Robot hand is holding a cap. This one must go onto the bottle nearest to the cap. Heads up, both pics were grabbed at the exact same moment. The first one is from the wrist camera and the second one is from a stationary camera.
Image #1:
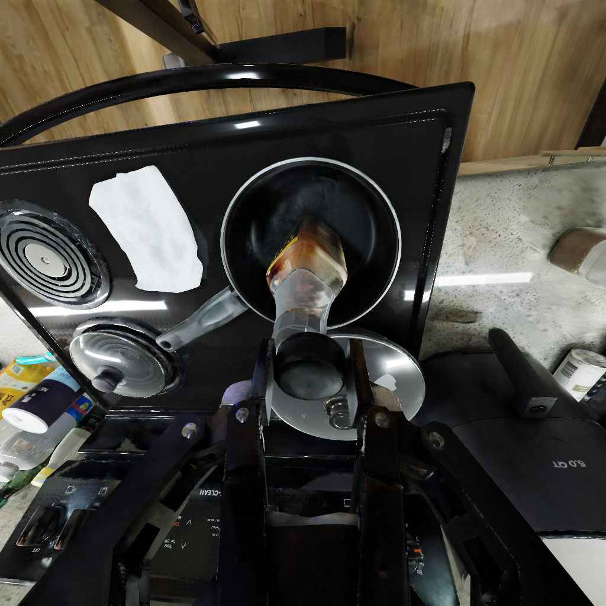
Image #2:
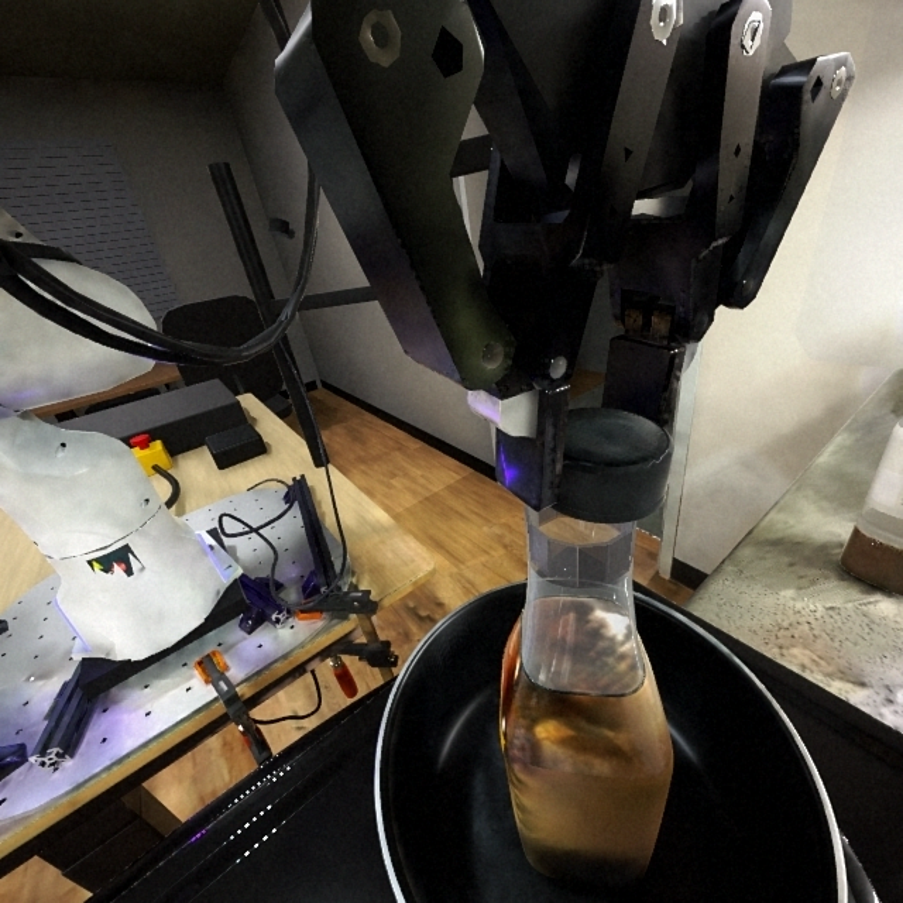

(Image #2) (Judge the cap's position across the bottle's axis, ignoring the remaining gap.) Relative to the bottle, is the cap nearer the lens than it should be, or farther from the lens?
Farther
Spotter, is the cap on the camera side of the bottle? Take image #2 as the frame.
No
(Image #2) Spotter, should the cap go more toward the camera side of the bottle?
Yes
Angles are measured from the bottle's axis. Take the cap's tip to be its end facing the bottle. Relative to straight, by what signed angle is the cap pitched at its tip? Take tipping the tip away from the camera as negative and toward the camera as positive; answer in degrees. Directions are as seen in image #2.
-2°
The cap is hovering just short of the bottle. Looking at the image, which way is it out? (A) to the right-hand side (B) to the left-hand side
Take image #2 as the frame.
A
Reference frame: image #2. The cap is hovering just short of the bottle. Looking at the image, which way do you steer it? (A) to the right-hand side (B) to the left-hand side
B
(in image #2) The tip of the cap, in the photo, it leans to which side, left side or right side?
left
